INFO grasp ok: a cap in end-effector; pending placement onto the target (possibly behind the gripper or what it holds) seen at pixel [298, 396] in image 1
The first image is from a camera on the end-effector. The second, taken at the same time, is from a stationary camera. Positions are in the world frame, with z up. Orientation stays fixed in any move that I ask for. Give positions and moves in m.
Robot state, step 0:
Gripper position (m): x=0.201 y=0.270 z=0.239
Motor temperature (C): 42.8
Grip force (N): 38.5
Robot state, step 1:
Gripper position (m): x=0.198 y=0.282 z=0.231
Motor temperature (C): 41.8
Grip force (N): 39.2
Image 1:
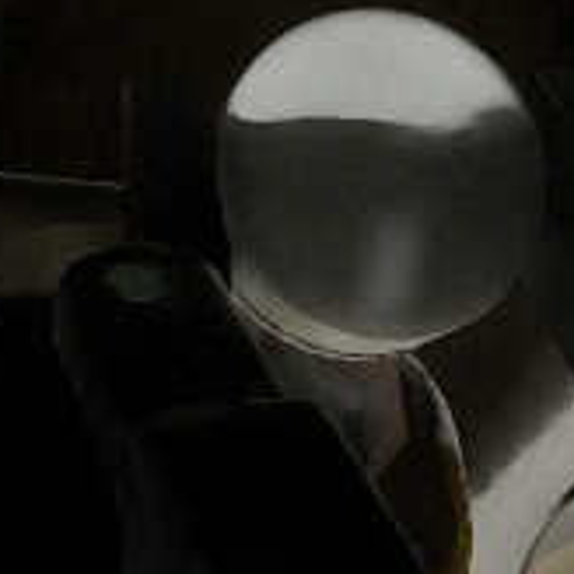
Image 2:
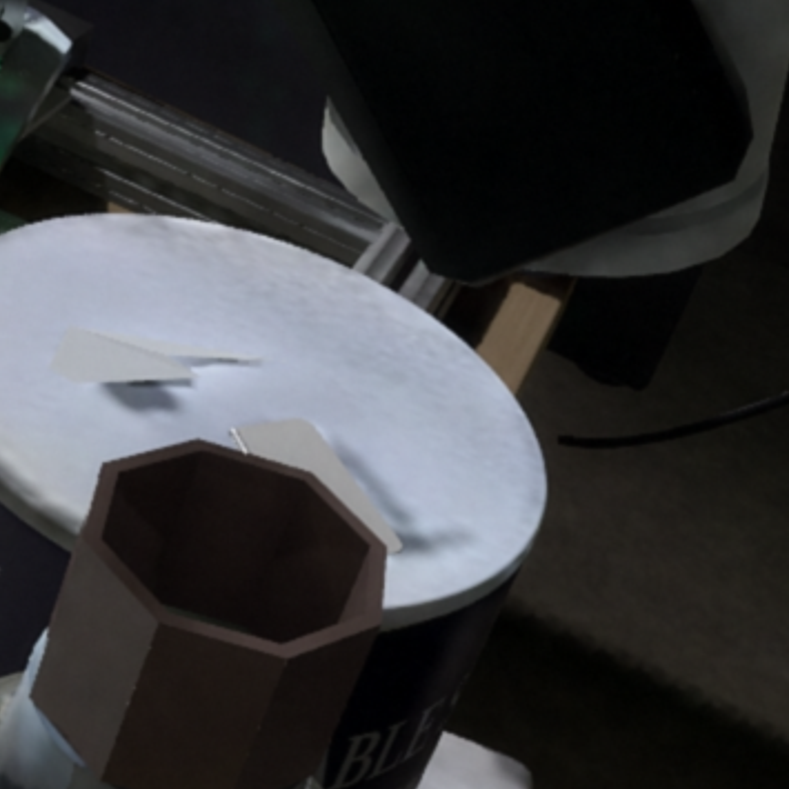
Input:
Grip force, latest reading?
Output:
39.2 N

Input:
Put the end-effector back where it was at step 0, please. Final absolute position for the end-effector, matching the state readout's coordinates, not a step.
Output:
x=0.201 y=0.270 z=0.239

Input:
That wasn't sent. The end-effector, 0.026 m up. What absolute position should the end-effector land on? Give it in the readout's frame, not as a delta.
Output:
x=0.198 y=0.282 z=0.257
